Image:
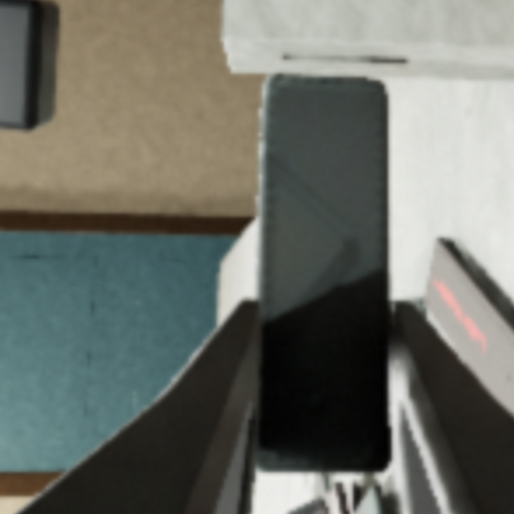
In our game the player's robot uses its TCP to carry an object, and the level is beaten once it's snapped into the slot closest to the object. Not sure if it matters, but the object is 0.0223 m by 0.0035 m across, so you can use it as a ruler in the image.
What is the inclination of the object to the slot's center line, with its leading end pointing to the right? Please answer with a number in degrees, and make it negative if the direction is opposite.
0
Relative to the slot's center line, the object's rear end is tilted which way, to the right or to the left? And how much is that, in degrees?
0 degrees
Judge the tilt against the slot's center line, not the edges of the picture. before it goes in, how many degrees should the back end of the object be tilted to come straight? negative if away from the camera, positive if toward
-11°
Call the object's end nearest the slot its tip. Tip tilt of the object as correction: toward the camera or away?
As correction, the tip should be tilted 11° toward the camera.
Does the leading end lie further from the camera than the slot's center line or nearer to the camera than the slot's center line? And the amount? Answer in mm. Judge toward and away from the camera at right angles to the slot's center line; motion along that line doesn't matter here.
Hard to tell from this view: somewhere between 13.0 mm nearer and 0.0 mm. A closer look or another angle would help.
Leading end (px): (325, 77)
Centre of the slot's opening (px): (345, 59)
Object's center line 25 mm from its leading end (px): (323, 214)
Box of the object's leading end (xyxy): [265, 71, 384, 83]
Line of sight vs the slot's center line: 77 degrees
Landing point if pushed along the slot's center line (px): (325, 54)
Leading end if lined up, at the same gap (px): (345, 81)
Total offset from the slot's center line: 4.8 mm
